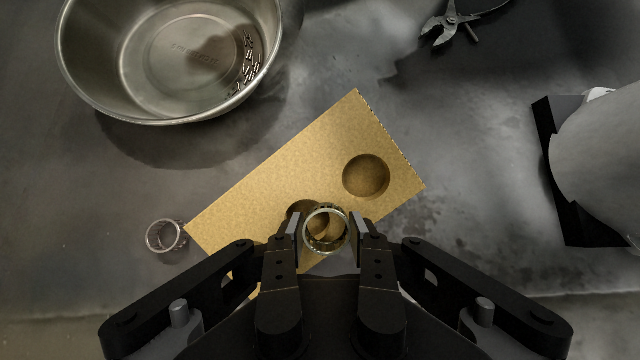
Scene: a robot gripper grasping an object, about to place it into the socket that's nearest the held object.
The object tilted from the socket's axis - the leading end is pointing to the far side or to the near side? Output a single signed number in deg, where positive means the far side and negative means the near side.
+3
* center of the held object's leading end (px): (326, 223)
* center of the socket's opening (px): (306, 221)
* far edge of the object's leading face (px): (324, 244)
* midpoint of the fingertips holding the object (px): (326, 227)
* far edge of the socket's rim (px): (305, 242)
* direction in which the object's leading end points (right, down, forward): [0.02, -0.14, 0.99]
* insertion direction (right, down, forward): [0.02, -0.19, 0.98]
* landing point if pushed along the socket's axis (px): (326, 222)
